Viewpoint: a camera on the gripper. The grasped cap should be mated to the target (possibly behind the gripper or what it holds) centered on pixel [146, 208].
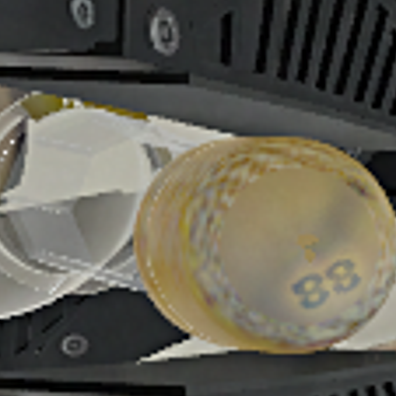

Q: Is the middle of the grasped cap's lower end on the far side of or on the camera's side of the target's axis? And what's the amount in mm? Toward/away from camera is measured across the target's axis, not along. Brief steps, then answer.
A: Leading end at [247, 243], target at [146, 208]
Gap along the axis ≈ 17.5 mm
Pushed straight on, it lands at [164, 225]
Its miss has a component of 20.8 px away from the camera
Scale that way ≈ 6.18 px/mm
Offset = 20.8 / 6.18 = 3.4 mm
Answer: Far side, 3.4 mm
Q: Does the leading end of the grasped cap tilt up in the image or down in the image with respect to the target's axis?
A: Down
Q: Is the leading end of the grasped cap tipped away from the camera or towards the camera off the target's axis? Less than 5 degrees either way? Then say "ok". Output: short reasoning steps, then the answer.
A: If it were straight, the grasped cap would be seen about 41° from end-on
It's seen about 24° from end-on
Its tail end leans 41 - 24 = 17° towards the camera, so its leading end points away from the camera
Answer: Away
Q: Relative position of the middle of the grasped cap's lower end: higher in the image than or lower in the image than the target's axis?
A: Lower
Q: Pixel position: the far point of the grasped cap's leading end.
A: [349, 263]
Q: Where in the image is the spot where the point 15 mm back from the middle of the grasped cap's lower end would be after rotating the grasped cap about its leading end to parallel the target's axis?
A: [324, 260]
